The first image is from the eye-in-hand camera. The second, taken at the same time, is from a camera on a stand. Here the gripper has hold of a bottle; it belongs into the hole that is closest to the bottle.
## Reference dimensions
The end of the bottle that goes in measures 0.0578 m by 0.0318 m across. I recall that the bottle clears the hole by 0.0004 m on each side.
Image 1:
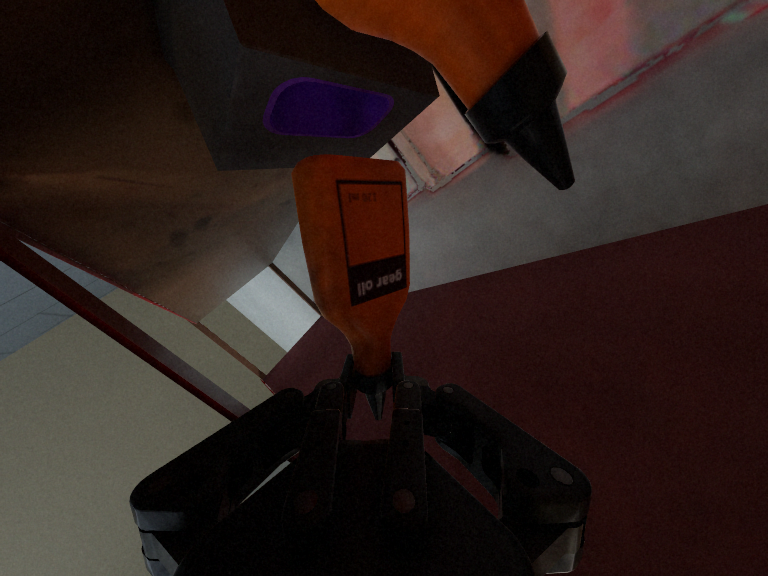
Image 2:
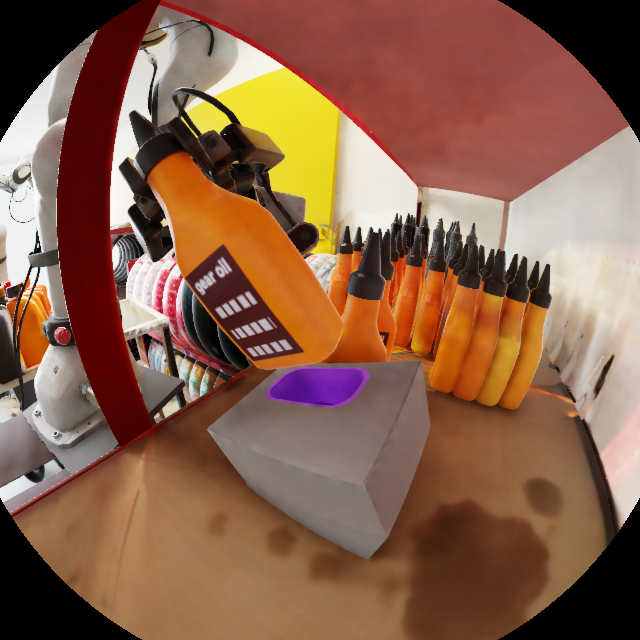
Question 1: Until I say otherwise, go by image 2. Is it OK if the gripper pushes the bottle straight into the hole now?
Not yet. Swing the bottle's back end 15° to the right and 7° away from the viewer, pivoting on its leading end. Turn it 3° clockwise, as seen from its back end. Then guide it straight in.
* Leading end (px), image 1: (351, 163)
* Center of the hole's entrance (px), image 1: (334, 114)
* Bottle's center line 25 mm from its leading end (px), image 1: (357, 216)
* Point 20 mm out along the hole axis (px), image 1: (348, 157)
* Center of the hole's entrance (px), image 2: (313, 384)
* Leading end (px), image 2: (300, 349)
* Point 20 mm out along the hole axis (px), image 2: (301, 354)
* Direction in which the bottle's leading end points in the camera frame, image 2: [0.52, 0.75, 0.41]
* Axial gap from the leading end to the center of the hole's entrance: 23.2 mm
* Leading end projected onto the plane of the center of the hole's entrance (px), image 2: (314, 384)
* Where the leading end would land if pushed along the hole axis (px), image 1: (334, 114)
